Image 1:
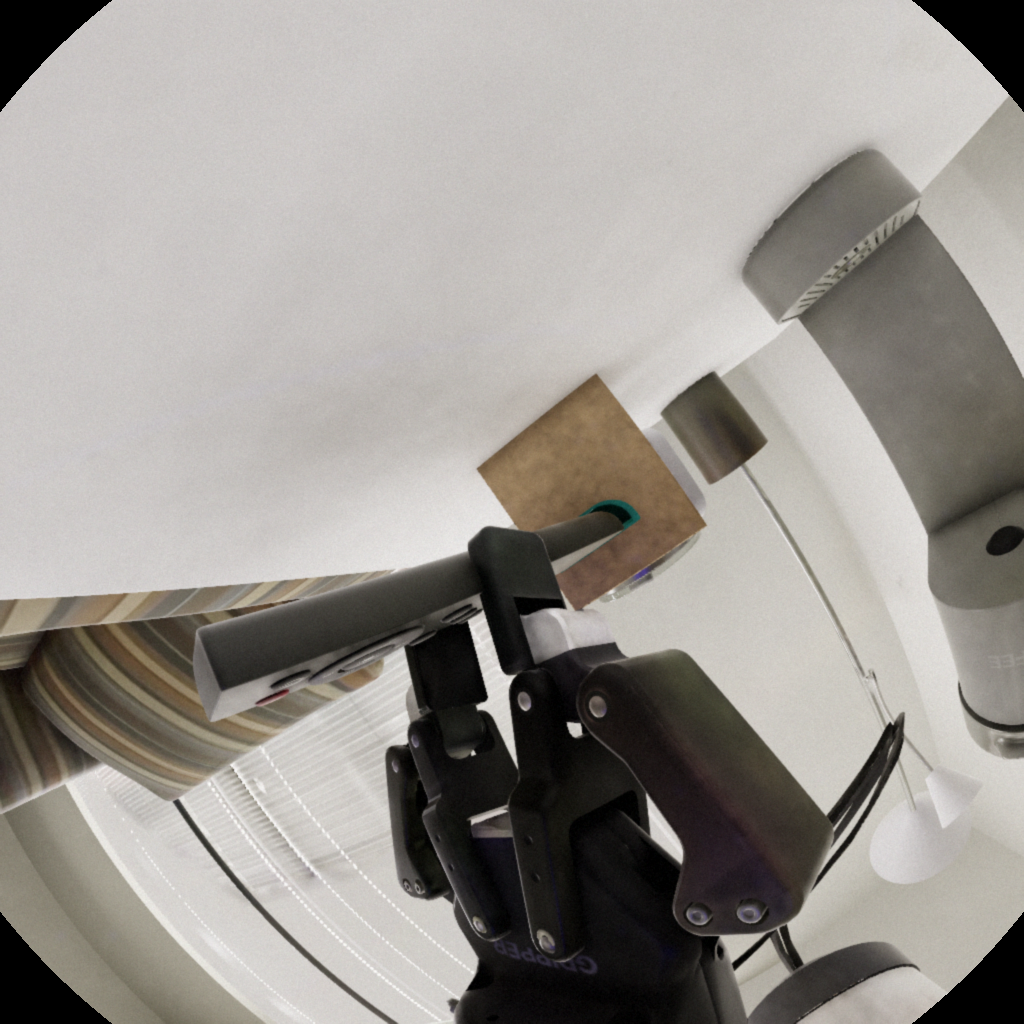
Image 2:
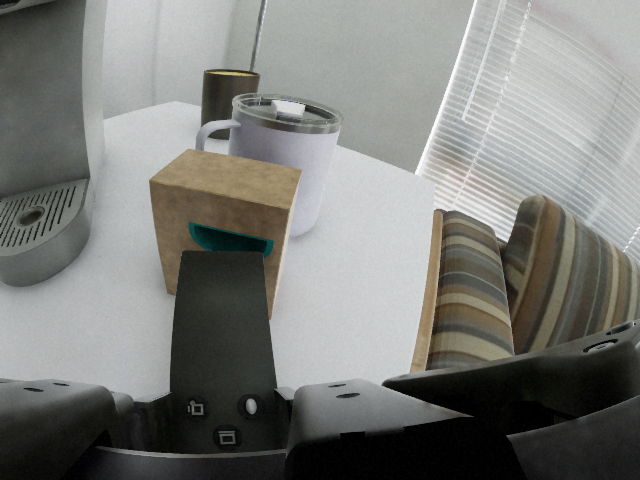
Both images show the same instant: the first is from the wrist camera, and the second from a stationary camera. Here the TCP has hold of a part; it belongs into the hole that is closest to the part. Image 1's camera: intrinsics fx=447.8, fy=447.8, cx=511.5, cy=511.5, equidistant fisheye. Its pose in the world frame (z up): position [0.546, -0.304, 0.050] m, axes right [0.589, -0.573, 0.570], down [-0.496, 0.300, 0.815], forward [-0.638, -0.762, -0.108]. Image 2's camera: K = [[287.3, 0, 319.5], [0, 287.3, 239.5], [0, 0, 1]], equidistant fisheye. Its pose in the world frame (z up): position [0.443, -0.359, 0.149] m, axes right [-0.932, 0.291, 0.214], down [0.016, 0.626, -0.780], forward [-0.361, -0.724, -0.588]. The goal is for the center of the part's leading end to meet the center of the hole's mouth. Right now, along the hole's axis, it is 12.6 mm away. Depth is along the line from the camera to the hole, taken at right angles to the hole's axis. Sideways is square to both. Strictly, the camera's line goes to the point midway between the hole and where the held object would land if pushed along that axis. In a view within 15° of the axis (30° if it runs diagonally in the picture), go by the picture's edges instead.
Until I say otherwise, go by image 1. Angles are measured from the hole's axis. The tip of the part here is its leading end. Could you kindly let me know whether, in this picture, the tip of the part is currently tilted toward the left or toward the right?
The tip is tilted toward the right.

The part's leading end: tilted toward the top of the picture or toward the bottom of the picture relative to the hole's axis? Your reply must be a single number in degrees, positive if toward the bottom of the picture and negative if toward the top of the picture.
-3

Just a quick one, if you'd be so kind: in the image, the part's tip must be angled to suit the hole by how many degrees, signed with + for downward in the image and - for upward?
+3°
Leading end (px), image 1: [584, 537]
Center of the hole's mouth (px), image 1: [589, 531]
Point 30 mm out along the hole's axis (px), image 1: [577, 542]
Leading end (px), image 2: [222, 259]
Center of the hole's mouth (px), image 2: [229, 244]
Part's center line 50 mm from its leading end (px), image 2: [222, 362]
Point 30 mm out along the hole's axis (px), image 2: [208, 286]
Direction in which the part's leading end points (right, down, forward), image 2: [-0.18, -0.73, 0.66]
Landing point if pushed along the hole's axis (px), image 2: [230, 243]
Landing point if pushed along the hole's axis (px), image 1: [589, 533]
